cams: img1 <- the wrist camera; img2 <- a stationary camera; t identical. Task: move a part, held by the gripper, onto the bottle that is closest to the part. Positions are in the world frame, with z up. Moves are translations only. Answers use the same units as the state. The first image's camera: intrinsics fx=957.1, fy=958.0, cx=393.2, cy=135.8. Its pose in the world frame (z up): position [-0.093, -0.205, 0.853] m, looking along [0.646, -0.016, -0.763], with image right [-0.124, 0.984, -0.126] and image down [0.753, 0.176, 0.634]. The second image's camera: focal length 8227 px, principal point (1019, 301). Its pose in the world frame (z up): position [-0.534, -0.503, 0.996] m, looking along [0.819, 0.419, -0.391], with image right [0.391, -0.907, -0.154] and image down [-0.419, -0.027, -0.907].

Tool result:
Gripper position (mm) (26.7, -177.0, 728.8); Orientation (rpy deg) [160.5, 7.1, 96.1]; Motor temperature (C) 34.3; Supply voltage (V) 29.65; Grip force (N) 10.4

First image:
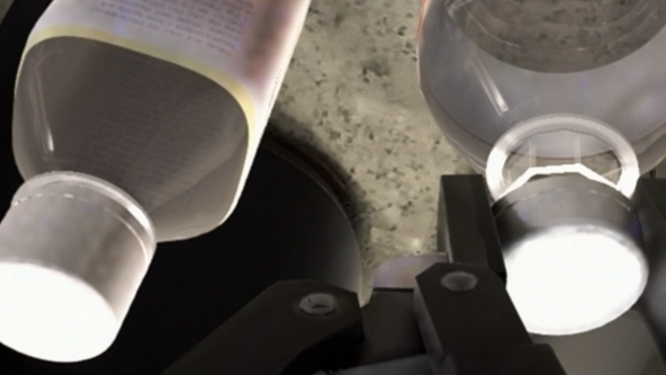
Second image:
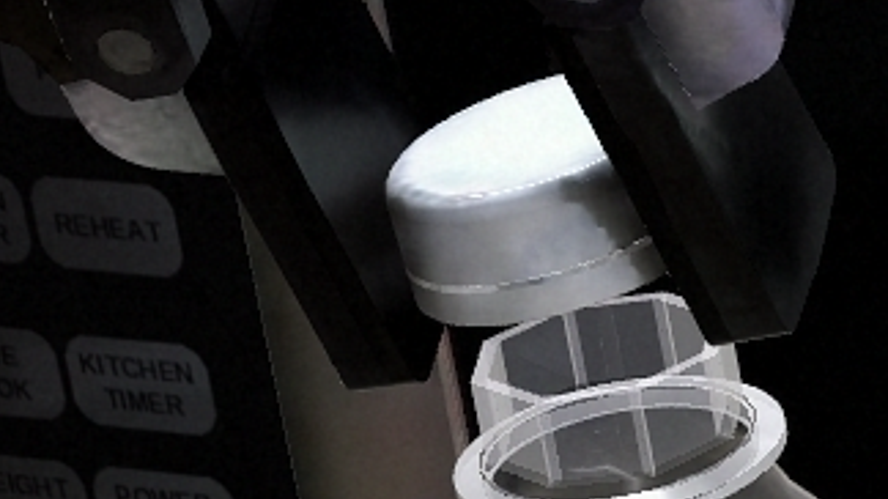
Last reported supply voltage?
29.65 V
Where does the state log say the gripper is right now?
(26.7, -177.0, 728.8)
